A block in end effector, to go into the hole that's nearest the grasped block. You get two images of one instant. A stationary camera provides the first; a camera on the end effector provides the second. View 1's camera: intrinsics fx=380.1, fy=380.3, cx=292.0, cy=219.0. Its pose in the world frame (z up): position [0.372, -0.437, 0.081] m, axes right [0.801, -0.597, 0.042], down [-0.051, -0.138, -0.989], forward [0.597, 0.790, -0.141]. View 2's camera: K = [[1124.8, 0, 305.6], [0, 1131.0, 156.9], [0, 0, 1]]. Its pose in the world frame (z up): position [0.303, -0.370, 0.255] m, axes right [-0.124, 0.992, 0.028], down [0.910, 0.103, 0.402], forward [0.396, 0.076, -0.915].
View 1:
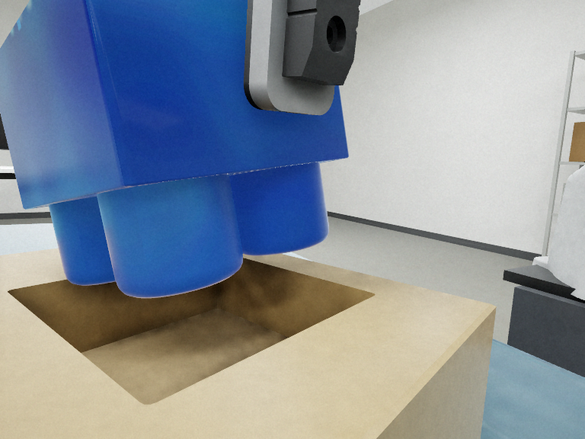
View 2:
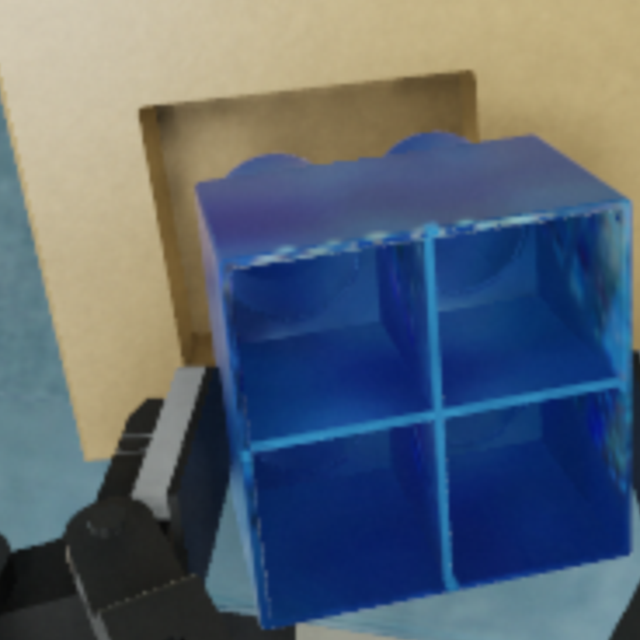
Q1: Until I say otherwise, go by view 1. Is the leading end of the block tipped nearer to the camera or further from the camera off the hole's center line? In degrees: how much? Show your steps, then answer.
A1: If it were straight, the block would be seen about 76° from end-on
It's seen about 80° from end-on
Its rear end leans 80 - 76 = 4° further from the camera, so its leading end points nearer to the camera
=> nearer, 4 degrees
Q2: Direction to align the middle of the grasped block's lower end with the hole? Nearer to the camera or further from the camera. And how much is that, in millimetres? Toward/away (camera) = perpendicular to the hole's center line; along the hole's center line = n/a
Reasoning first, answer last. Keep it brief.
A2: View 1: leading end at [203, 259], hole at [199, 292]
View 2: leading end at [356, 276], hole at [323, 240]
Let g be the gap along the axis, d the offset away from view 1's camera, and s the offset to the right in view 1
s ≈ 1.0 mm
In view 1 it looks 8.9 mm out along the axis: 0.95 g + 0.33 d = 8.9
In view 2 it looks 6.1 mm across the axis (right is positive): 0.81 d - 0.58 s = 6.1
Solving: g = 6.5 mm, d = 8.2 mm
=> nearer, 8.2 mm
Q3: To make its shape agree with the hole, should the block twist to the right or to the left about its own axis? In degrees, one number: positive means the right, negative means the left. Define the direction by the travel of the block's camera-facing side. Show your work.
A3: Across its leading end, its midline runs from [97, 293] to [275, 236]
Matched to the hole, that would run from [99, 294] to [273, 236]
So it's rolled about 2° to the left
=> 2
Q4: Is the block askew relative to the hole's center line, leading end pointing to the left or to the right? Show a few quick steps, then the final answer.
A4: Leading end at [203, 259]
50 mm back along its center line: [169, 76]
If it were straight, that would be at [205, 72]
The difference has a component of 37.1 px to the left
At about 3.97 px/mm, that's 37.1 / 3.97 = 9.3 mm
Its rear end leans asin(9.3 / 50) = 11° that way, so its leading end points to the right
=> right
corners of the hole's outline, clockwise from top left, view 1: [5, 290], [219, 251], [377, 294], [146, 407]
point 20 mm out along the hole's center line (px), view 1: [200, 216]
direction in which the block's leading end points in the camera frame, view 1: [0.16, 0.98, 0.11]
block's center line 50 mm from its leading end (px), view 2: [425, 393]
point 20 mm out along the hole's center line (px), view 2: [327, 289]
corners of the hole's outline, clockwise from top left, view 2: [136, 107], [475, 69], [489, 358], [187, 391]
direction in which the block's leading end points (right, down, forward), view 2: [-0.18, -0.28, 0.94]
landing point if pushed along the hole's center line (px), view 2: [353, 260]
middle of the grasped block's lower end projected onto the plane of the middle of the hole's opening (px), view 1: [203, 282]
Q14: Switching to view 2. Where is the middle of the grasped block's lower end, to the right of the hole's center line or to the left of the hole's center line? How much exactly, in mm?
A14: right, 5.9 mm
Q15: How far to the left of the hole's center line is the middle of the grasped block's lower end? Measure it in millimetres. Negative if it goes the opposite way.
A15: -5.9
